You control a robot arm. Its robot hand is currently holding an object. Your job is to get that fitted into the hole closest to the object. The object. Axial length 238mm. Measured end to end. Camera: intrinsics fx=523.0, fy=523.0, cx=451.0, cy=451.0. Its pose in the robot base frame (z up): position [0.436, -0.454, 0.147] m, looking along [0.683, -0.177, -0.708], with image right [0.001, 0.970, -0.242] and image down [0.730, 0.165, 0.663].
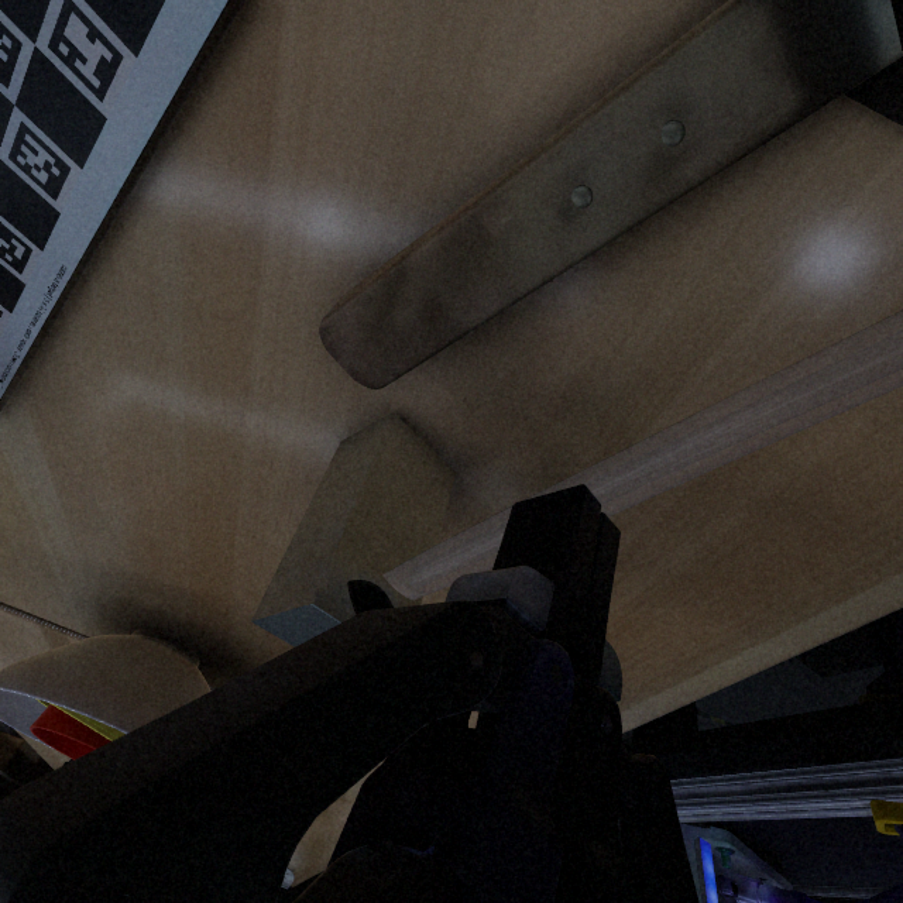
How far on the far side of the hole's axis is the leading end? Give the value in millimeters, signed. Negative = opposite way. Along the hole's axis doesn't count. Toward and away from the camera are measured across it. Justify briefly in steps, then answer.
Leading end at [398, 588], hole at [373, 606]
Gap along the axis ≈ 3.2 mm
Pushed straight in, it lands at [390, 590]
Its miss has a component of 20.7 px further from the camera
Scale that way ≈ 2.55 px/mm
Offset = 20.7 / 2.55 = 8.1 mm
Answer: 8.1
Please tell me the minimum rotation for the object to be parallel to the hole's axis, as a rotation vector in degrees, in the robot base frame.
[7, 6, -1]
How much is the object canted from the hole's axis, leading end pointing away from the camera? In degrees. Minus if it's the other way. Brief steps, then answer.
If it were straight, the object would be seen about 45° from end-on
It's seen about 51° from end-on
Its back end leans 51 - 45 = 6° further from the camera, so its leading end points nearer to the camera
Answer: -6
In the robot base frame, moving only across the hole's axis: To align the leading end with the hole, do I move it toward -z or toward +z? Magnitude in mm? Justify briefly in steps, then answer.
Move toward the bottom of the picture ≈ 3.1 mm, along [0.53, 0.44, 0.73]
Move further from the camera ≈ -8.1 mm, along [0.56, 0.46, -0.69]
z: 3.1 × 0.73 + -8.1 × -0.69 = 7.9 mm
Answer: +z, 7.9 mm
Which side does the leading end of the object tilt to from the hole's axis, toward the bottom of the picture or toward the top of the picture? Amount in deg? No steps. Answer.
down, 8°
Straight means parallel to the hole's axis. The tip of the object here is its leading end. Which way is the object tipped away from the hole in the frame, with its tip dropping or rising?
dropping
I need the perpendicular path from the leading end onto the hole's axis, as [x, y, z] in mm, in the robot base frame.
[-2.9, -2.4, 7.8]
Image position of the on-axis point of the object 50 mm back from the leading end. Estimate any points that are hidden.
[539, 521]
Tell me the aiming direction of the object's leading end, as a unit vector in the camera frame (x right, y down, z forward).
[-0.76, 0.46, 0.46]
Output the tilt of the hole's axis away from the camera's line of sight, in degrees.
42°
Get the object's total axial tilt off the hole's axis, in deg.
10°
